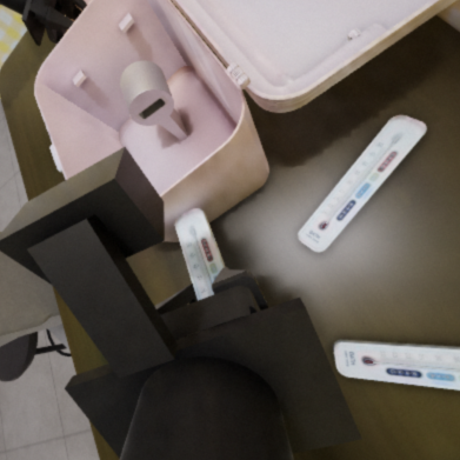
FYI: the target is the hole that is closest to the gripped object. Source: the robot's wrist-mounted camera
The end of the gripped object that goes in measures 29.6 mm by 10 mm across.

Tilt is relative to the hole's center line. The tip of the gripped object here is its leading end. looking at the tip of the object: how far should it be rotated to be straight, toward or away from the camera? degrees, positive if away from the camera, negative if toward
-10°
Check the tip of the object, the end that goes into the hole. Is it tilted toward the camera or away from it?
Away from it
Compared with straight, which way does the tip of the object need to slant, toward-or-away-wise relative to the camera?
Toward the camera
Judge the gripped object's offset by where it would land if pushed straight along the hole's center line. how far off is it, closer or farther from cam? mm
farther, 3 mm
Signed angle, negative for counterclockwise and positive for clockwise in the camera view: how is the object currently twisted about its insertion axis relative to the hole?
10°
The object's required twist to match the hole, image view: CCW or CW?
CCW
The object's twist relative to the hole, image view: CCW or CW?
CW
